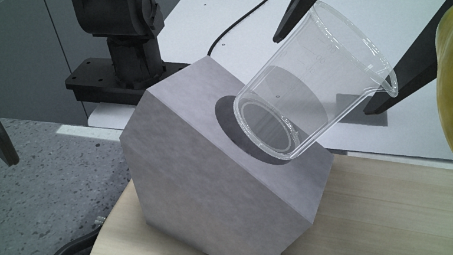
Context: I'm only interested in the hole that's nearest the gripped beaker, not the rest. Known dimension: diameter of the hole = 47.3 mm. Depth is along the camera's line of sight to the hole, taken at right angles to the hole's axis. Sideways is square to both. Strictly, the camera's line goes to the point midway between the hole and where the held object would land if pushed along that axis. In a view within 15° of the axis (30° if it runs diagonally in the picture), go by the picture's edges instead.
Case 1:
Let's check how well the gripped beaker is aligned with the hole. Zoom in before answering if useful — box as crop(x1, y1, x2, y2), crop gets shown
crop(200, 0, 430, 230)
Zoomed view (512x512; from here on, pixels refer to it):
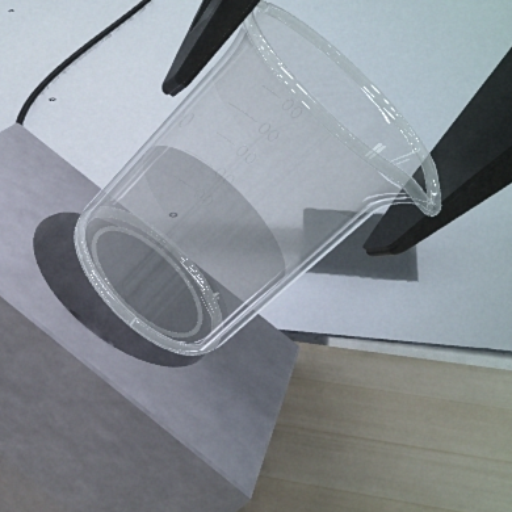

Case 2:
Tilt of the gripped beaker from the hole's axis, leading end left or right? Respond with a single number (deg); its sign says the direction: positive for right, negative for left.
-6

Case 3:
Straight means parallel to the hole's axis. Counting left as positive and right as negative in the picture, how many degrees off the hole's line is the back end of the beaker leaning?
-6°

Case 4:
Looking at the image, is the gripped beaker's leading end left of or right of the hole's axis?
right
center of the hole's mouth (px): [124, 285]
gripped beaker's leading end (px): [145, 283]
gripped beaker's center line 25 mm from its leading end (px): [221, 208]
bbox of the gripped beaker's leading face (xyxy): [70, 213, 215, 358]
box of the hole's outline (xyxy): [33, 212, 209, 366]
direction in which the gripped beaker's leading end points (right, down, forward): [-0.59, 0.62, 0.52]
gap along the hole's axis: 0.003 m
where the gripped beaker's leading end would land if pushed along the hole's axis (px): [136, 293]
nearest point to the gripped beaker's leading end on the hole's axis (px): [132, 274]
